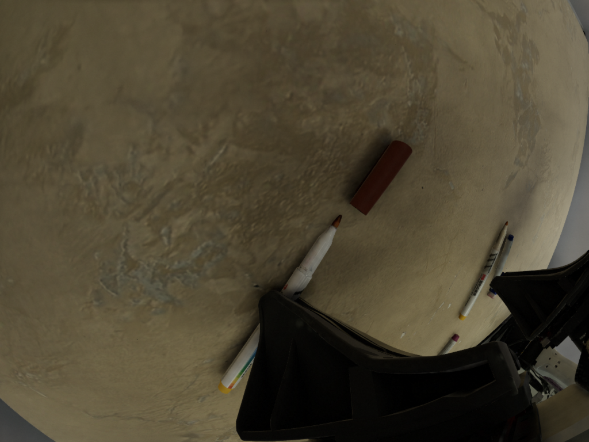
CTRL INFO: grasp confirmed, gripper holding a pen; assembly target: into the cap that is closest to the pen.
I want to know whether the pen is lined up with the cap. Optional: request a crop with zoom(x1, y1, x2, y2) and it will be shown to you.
zoom(300, 170, 400, 270)
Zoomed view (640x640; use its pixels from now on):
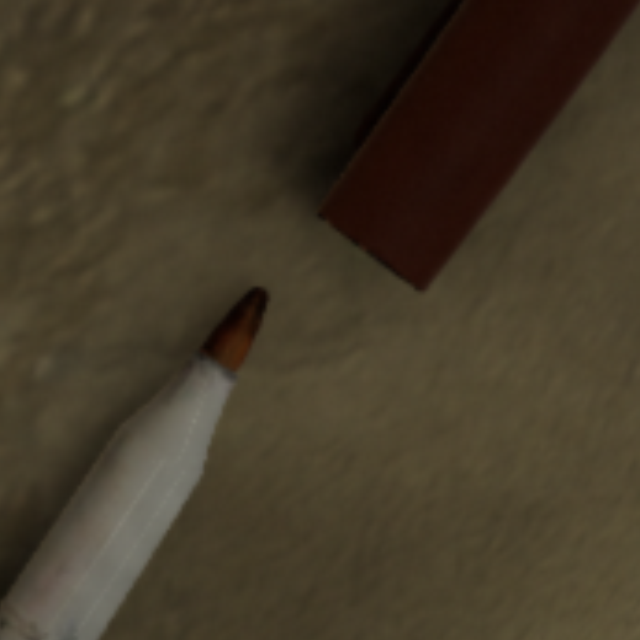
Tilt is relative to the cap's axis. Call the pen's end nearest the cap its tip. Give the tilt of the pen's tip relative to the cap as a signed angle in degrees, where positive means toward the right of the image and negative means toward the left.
-5°
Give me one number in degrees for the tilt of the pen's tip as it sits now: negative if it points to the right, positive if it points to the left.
+5°
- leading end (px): (263, 288)
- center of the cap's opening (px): (369, 253)
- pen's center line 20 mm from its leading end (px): (134, 491)
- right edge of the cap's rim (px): (416, 288)
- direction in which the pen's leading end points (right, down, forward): [0.53, -0.85, -0.07]
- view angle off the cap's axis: 89 degrees
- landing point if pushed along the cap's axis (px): (317, 216)
